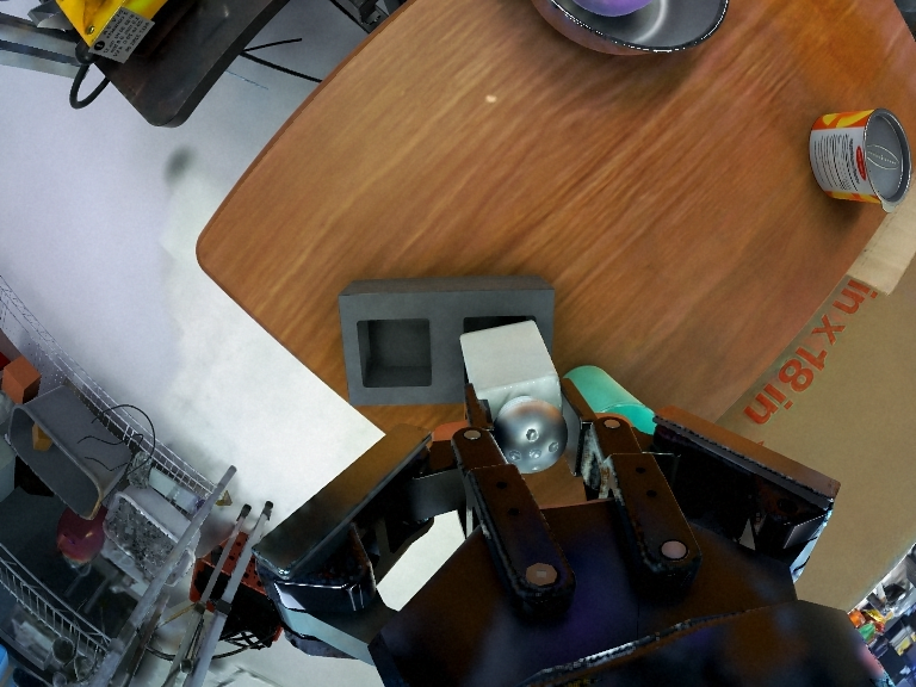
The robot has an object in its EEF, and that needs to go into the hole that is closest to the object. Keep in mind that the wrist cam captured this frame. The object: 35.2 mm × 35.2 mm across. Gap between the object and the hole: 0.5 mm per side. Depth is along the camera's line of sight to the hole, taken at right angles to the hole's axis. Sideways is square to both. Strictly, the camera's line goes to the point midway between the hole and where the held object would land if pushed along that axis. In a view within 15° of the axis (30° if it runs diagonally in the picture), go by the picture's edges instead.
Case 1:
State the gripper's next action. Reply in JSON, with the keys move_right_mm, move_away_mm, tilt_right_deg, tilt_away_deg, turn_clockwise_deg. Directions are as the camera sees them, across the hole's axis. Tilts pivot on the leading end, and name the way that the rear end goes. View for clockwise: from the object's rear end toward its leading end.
{"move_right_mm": 0.2, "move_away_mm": 0.2, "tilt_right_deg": 0, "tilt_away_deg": 0, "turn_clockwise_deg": 10}

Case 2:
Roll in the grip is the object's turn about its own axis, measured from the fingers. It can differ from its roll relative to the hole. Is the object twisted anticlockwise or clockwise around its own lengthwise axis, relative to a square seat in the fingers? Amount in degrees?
9.7° anticlockwise

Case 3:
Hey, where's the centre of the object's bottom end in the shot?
(503, 361)

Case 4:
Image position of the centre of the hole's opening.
(499, 351)

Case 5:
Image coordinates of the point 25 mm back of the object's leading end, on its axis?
(510, 383)

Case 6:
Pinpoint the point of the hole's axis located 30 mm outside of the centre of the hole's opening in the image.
(507, 373)

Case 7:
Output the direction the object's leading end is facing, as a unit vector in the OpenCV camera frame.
[-0.03, -0.32, 0.95]

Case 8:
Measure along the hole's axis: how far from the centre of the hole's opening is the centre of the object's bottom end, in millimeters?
15.5 mm

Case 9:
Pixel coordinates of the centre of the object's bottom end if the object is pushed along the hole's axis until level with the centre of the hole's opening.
(499, 350)
